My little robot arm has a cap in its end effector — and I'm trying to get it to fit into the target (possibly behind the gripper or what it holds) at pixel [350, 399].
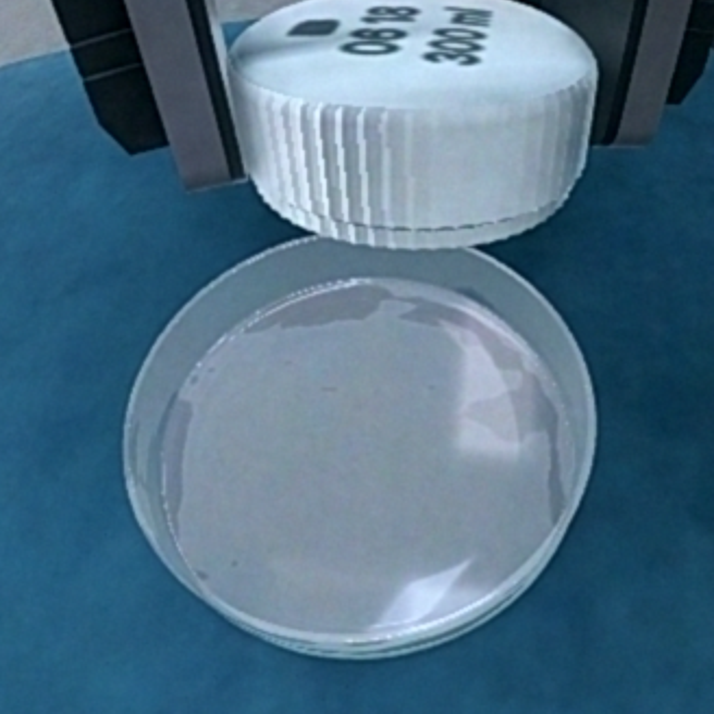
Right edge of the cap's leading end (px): (565, 156)
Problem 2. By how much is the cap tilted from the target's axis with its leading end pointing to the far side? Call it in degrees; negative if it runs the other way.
-7
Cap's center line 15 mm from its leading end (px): (409, 49)
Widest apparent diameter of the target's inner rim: 462 px
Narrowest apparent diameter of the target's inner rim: 396 px
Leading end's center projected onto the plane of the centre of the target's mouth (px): (420, 246)
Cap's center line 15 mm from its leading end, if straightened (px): (402, 56)
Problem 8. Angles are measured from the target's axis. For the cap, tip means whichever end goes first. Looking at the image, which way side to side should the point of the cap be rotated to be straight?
Right
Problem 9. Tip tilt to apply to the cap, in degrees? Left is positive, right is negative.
-4°
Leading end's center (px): (412, 157)
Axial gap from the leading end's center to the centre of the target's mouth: 16 mm
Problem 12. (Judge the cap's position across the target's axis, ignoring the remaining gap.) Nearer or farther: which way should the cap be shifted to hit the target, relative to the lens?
Nearer
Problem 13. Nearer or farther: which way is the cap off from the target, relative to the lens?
Farther
